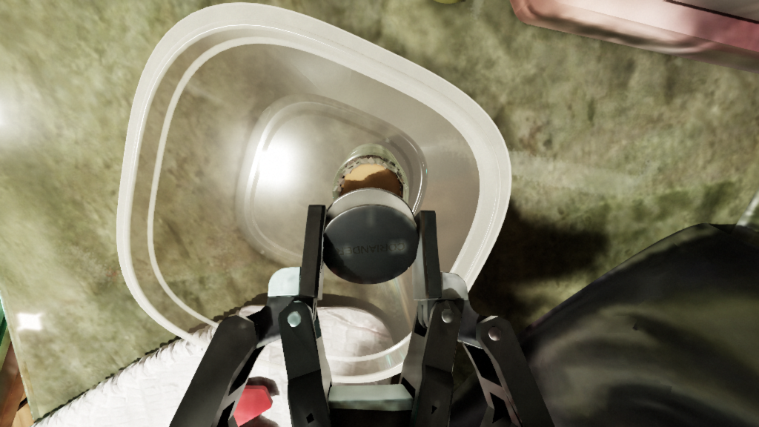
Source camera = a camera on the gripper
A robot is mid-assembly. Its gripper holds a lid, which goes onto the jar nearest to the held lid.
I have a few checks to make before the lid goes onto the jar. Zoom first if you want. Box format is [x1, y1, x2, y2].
[320, 110, 520, 310]
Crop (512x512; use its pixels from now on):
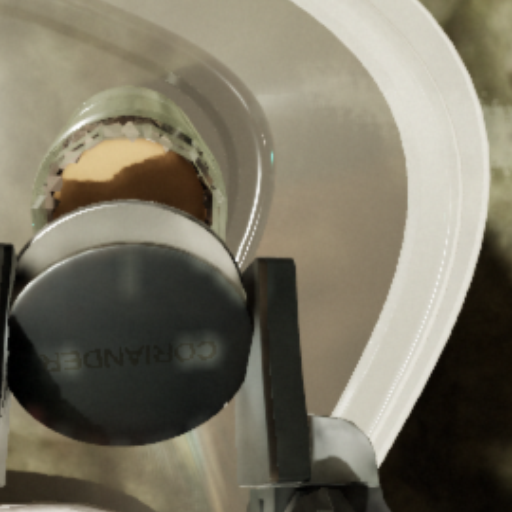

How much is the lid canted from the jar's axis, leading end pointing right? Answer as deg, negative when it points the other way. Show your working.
Leading end at (124, 307)
10 mm back along its center line: (127, 339)
If it were straight, that would be at (124, 328)
The difference has a component of 2.8 px right
At about 5.79 px/mm, that's 2.8 / 5.79 = 0.5 mm
Its back end leans asin(0.5 / 10) = 3° that way, so its leading end points left
So: -3

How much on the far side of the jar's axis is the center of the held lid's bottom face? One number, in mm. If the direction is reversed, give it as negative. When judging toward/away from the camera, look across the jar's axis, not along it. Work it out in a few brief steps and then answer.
Leading end at (124, 307), jar at (129, 228)
Gap along the axis ≈ 7.9 mm
Pushed straight on, it lands at (124, 292)
Its miss has a component of 63.8 px away from the camera
Scale that way ≈ 4.93 px/mm
Offset = 63.8 / 4.93 = 12.9 mm
So: 12.9

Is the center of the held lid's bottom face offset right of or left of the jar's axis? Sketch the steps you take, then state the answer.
Leading end at (124, 307), jar at (129, 228)
Gap along the axis ≈ 7.9 mm
Pushed straight on, it lands at (124, 292)
Its miss has a component of 4.6 px left
Scale that way ≈ 5.18 px/mm
Offset = 4.6 / 5.18 = 0.9 mm
So: Left

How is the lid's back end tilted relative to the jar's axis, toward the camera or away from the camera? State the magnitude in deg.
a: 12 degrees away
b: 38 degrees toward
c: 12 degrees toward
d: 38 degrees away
a

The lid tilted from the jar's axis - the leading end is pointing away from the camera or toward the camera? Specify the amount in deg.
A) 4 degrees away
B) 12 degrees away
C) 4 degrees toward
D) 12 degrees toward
D
